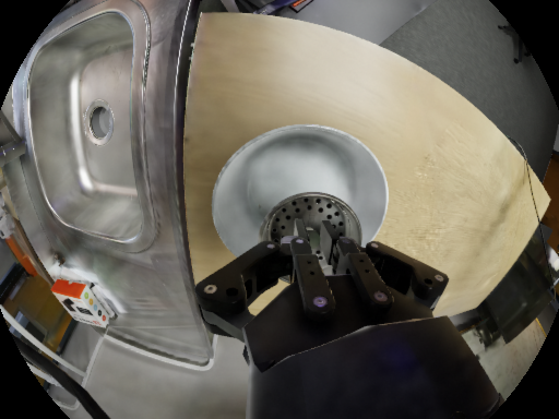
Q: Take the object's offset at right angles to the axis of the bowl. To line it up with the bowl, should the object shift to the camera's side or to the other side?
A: the other side
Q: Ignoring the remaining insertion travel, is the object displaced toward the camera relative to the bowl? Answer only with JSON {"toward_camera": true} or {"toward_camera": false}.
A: {"toward_camera": true}
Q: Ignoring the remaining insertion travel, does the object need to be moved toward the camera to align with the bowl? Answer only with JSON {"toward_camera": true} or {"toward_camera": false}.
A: {"toward_camera": false}
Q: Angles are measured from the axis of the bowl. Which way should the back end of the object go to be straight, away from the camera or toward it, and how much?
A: Away from the camera, 13.0 degrees.
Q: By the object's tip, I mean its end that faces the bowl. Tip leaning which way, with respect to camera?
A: Away from the camera.
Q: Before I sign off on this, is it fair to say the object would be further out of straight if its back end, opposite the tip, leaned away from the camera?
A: No
